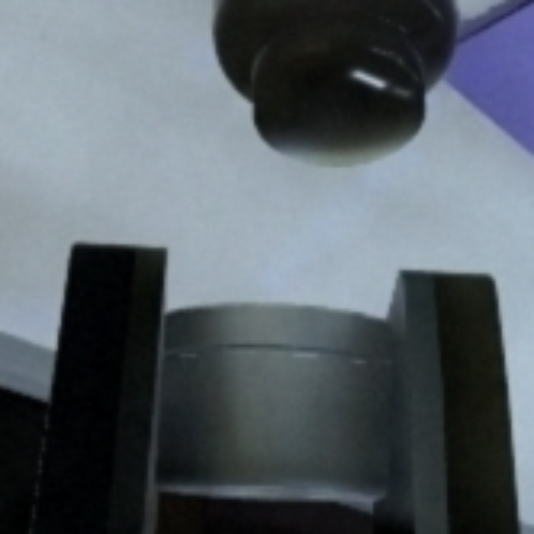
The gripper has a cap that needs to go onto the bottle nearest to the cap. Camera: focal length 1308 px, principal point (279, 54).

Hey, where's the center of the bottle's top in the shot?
(339, 114)
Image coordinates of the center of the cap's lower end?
(278, 327)
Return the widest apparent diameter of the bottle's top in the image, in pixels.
174 px
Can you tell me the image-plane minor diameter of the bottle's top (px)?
111 px
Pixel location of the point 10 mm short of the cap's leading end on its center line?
(273, 449)
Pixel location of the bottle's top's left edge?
(251, 116)
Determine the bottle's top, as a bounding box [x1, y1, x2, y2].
[252, 55, 426, 167]
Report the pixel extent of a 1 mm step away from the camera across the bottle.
6.9
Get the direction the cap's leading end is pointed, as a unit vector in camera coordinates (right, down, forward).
[0.04, -0.93, 0.37]
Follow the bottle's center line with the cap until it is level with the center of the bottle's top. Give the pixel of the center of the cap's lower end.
(277, 147)
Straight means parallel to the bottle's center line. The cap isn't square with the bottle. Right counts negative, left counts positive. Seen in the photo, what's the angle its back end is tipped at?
3°
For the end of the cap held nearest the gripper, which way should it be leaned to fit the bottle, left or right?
right
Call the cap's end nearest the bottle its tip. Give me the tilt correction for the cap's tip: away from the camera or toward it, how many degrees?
Away from the camera, 20°
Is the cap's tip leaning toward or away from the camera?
It's leaning toward the camera.
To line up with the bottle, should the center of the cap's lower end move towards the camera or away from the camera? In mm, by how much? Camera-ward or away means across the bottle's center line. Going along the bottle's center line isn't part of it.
towards, 4.8 mm
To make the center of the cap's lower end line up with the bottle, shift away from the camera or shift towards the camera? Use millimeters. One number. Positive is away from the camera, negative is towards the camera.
-4.8
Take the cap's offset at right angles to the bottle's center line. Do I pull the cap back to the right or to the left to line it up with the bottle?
right
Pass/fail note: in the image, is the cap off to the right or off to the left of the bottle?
Off to the left
